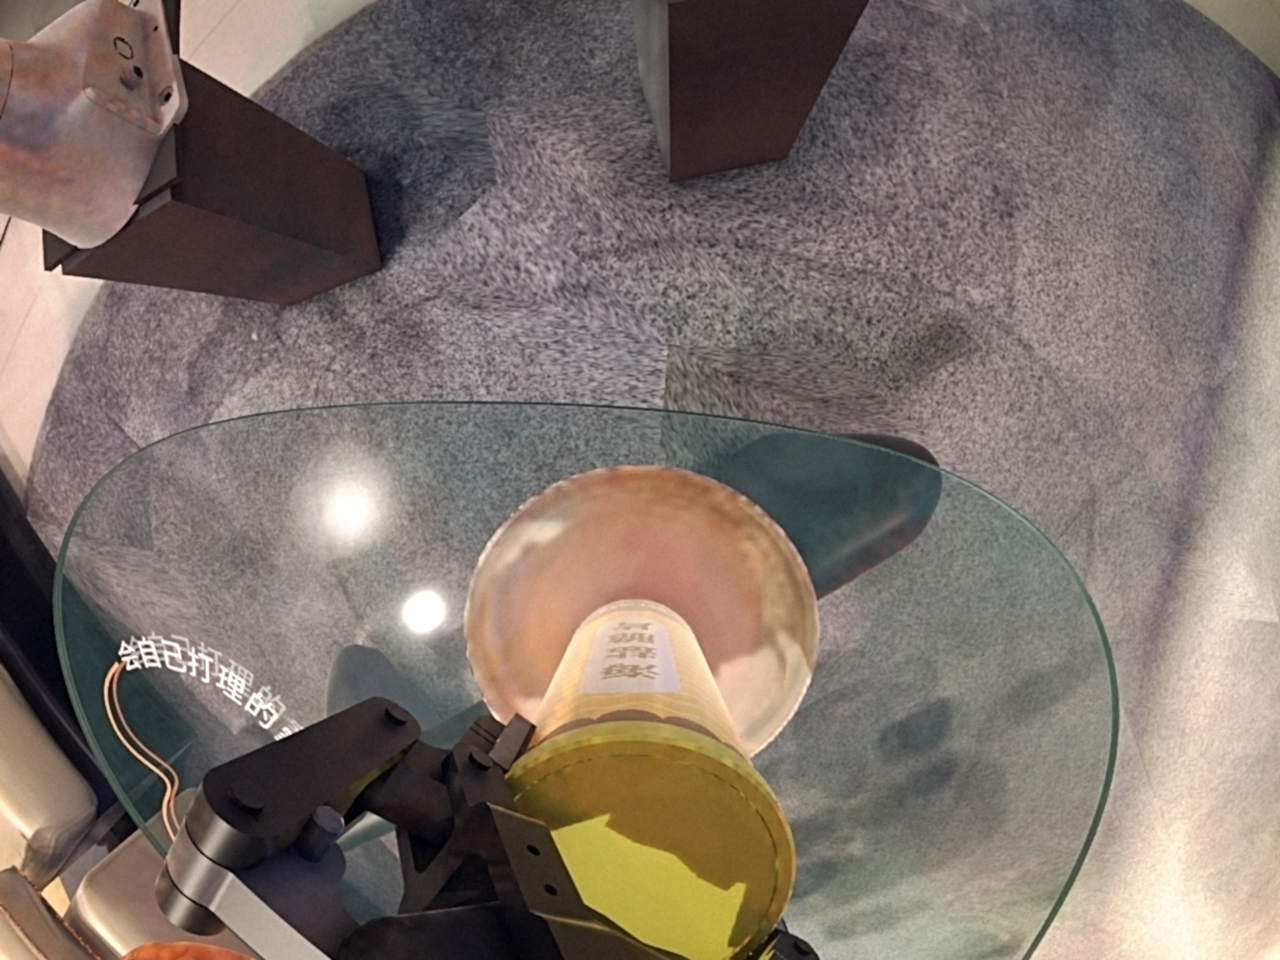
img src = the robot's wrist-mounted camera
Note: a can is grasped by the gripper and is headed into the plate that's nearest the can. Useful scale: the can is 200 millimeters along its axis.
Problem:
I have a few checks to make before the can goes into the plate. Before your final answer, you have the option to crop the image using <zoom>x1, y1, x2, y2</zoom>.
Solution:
<zoom>390, 220, 1130, 960</zoom>
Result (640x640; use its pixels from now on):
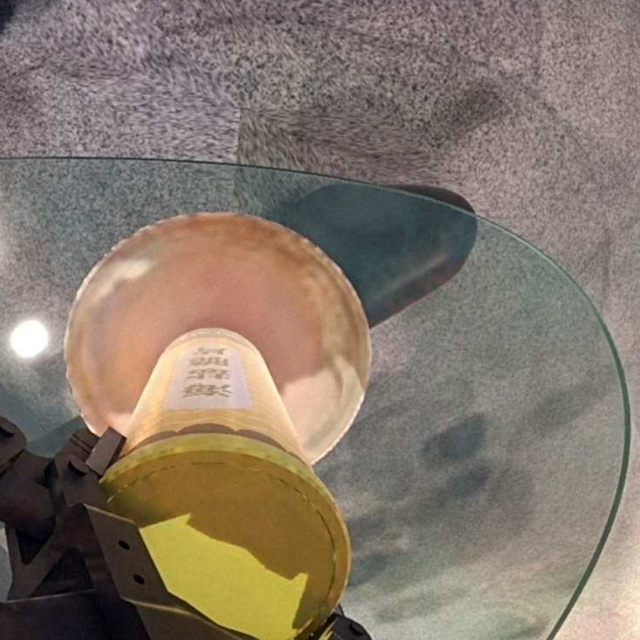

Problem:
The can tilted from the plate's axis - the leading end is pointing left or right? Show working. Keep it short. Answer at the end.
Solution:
Leading end at [210, 384]
50 mm back along its center line: [210, 408]
If it were straight, that would be at [205, 425]
The difference has a component of 3.0 px right
At about 2.0 px/mm, that's 3.0 / 2.0 = 1.5 mm
Its rear end leans asin(1.5 / 50) = 2° that way, so its leading end points left
Answer: left

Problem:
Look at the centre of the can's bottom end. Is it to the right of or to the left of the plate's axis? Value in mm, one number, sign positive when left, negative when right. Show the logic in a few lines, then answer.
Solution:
Leading end at [210, 384], plate at [215, 368]
Gap along the axis ≈ 23.5 mm
Pushed straight in, it lands at [213, 368]
Its miss has a component of 2.8 px left
Scale that way ≈ 1.6 px/mm
Offset = 2.8 / 1.6 = 1.7 mm
Answer: 1.7

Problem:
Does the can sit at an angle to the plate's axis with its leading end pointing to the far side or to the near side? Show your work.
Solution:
If it were straight, the can would be seen about 25° from end-on
It's seen about 14° from end-on
Its rear end leans 25 - 14 = 11° to the near side, so its leading end points to the far side
Answer: far side
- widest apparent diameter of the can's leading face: 115 px
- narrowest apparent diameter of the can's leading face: 110 px
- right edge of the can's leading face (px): [268, 390]
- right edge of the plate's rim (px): [364, 383]
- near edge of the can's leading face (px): [217, 327]
